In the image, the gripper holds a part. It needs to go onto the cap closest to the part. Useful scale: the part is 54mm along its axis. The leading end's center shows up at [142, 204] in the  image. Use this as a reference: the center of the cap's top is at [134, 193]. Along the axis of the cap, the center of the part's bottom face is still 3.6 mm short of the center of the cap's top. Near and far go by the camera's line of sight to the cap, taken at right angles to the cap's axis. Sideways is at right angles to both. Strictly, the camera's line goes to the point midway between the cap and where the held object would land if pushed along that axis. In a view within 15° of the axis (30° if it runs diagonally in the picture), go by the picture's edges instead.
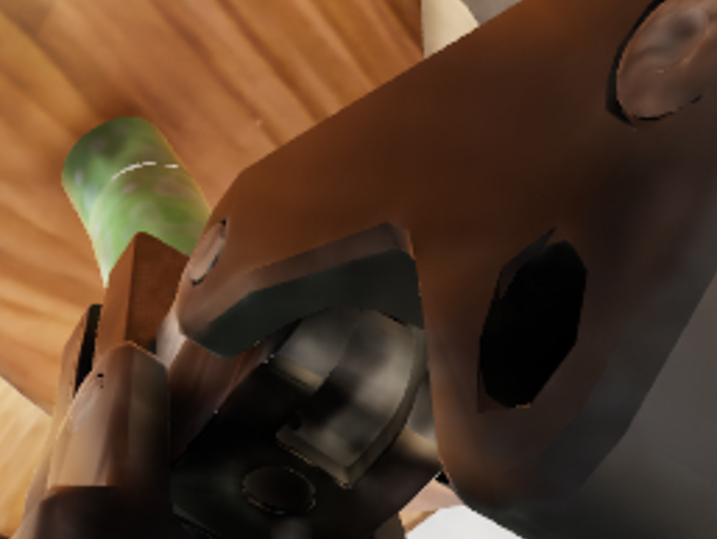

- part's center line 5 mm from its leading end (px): [149, 220]
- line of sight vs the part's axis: 30.8°
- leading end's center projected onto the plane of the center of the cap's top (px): [133, 189]

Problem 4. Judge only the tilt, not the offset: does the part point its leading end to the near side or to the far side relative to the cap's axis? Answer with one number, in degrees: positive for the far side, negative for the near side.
+17.6

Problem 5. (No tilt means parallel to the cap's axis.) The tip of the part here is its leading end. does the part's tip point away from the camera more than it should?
yes

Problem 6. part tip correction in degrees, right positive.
-5.1
